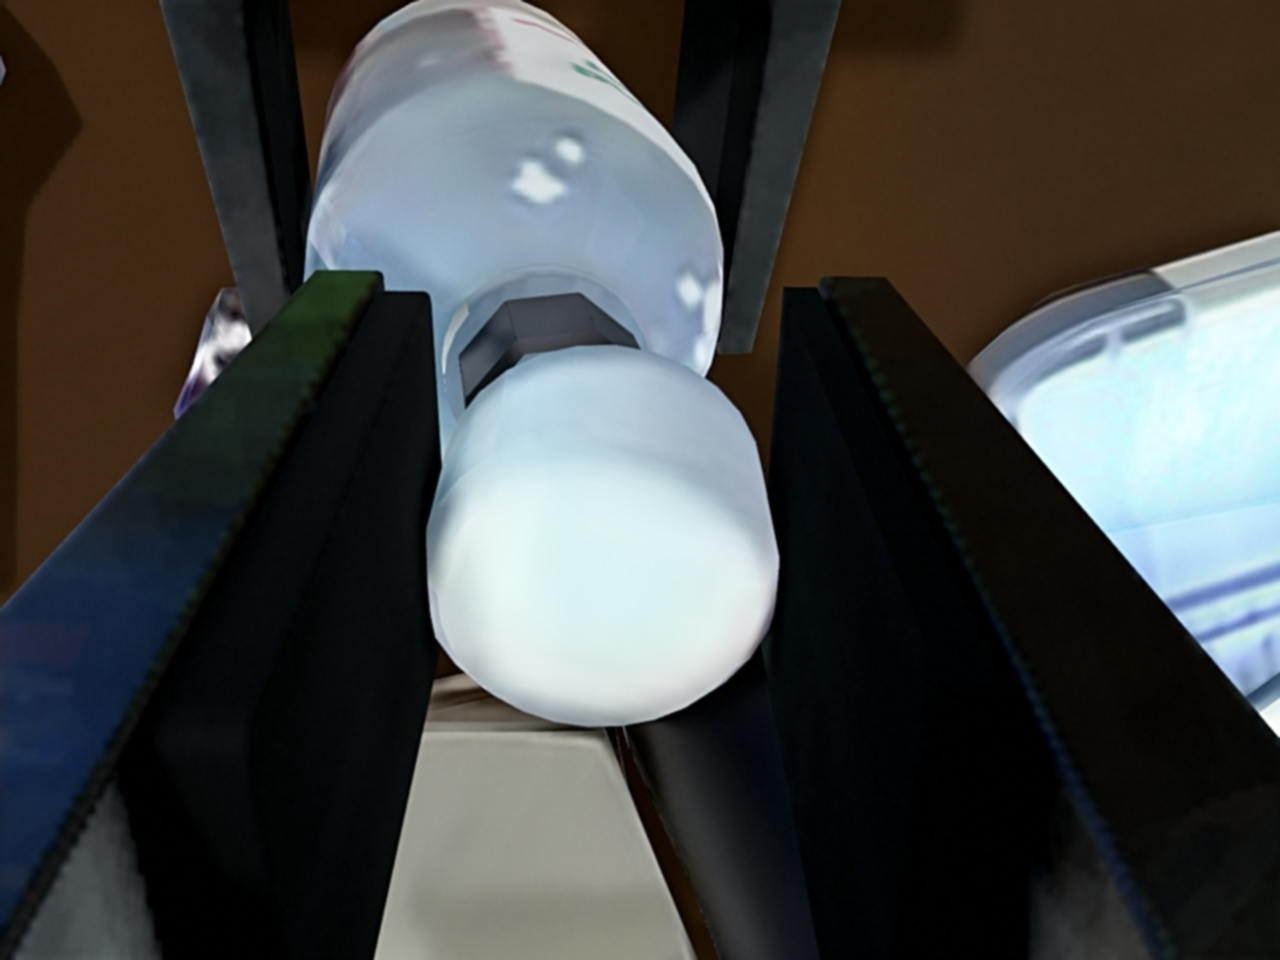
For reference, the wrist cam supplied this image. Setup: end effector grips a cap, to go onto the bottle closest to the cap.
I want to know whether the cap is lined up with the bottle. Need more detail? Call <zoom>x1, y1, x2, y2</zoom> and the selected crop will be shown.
<zoom>260, 20, 920, 680</zoom>
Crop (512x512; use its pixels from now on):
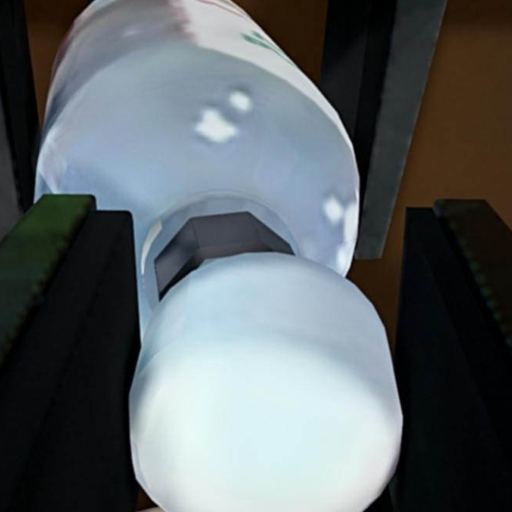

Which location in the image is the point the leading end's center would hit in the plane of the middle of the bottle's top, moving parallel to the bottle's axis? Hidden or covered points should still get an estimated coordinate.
x=233, y=273

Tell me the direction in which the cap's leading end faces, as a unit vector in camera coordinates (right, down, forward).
[-0.01, -0.51, 0.86]

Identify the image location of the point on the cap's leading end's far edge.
x=297, y=461

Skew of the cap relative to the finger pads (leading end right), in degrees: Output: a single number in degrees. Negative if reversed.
0

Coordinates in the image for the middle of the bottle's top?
x=236, y=313

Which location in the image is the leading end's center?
x=265, y=365

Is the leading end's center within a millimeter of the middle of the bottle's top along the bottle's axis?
No

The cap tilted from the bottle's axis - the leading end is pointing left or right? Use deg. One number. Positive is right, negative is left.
11

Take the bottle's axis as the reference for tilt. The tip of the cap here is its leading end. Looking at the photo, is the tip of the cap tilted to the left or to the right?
To the right.

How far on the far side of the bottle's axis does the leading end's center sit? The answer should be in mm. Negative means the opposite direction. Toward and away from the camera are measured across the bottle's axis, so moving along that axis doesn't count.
-4.6

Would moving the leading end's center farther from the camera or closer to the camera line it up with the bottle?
Farther
